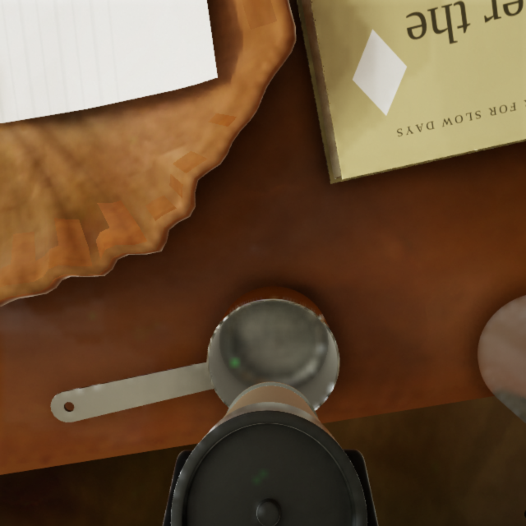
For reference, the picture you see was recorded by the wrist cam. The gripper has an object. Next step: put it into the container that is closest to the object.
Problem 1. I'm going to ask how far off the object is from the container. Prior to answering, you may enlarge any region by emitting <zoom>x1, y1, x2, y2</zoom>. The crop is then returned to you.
<zoom>140, 206, 460, 526</zoom>
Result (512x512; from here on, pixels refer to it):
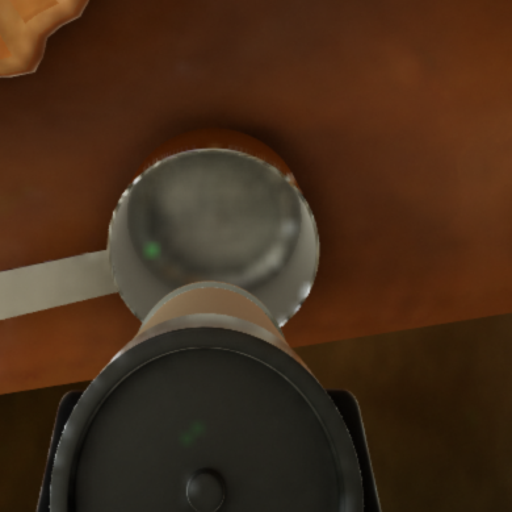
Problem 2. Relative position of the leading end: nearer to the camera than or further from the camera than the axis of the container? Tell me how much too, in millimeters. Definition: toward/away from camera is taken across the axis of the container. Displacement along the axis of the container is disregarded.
further, 12.8 mm
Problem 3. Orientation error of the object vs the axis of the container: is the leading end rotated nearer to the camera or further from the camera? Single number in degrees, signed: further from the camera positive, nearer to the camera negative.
23
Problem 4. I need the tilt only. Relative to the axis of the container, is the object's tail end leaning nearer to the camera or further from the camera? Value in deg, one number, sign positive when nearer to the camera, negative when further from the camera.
23
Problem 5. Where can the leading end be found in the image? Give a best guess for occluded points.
(210, 361)
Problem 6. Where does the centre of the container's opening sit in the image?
(212, 251)
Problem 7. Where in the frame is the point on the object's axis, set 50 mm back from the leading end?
(207, 434)
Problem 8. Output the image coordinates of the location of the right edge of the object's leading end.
(287, 365)
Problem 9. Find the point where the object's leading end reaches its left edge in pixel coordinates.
(133, 357)
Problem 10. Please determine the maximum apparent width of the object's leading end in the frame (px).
167 px
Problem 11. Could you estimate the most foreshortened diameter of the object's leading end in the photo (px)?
153 px
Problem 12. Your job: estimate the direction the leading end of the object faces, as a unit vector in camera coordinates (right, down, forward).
[0.03, 0.25, 0.97]
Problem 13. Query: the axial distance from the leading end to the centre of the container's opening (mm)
26.9 mm
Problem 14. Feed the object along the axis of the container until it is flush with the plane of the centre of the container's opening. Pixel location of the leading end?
(212, 298)
